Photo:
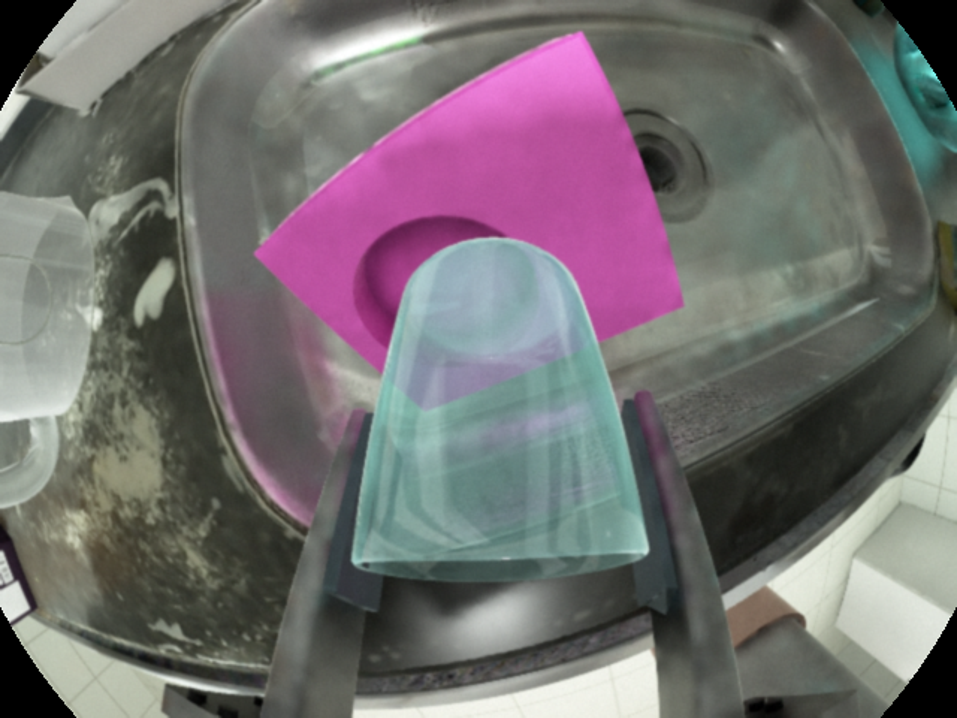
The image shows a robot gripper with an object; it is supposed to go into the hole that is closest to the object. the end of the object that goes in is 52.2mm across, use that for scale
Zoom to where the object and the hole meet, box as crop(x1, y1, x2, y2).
crop(230, 150, 760, 680)
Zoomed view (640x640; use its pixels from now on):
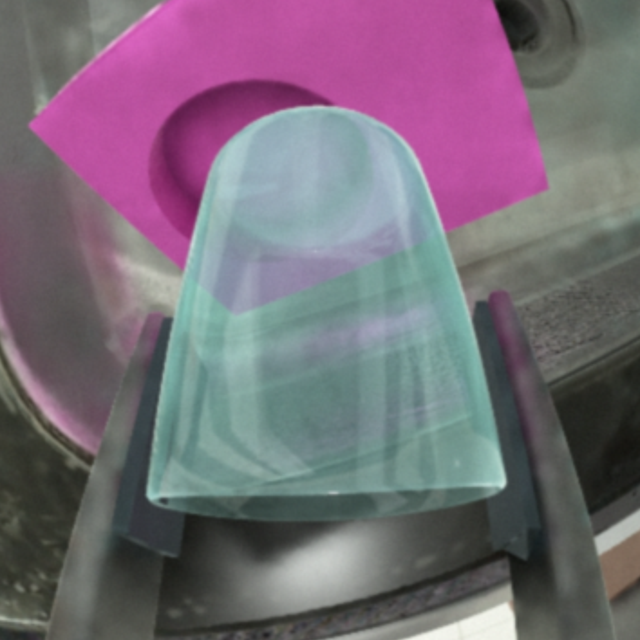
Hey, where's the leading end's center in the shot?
(315, 189)
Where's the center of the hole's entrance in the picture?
(259, 184)
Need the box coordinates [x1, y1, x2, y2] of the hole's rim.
[148, 79, 373, 262]
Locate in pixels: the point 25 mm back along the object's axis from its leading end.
(319, 275)
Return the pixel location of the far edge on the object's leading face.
(308, 252)
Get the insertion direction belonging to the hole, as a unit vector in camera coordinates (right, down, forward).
[0.00, -0.71, 0.70]
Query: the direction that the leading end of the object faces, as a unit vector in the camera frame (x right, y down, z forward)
[-0.01, -0.79, 0.61]
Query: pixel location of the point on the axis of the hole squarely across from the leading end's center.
(257, 199)
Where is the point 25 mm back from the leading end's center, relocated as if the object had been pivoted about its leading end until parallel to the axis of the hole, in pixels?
(318, 265)
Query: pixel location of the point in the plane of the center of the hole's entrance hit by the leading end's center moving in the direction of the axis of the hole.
(314, 174)
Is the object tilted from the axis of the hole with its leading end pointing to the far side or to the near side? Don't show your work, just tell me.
near side
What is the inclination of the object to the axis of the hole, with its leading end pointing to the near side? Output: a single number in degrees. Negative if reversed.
+7
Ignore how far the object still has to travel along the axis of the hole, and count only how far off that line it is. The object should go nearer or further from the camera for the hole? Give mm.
Further, 3.8 mm.
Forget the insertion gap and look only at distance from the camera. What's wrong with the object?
Too close to the camera.
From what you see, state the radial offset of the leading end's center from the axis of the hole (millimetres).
14.3
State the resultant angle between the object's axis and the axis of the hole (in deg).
7
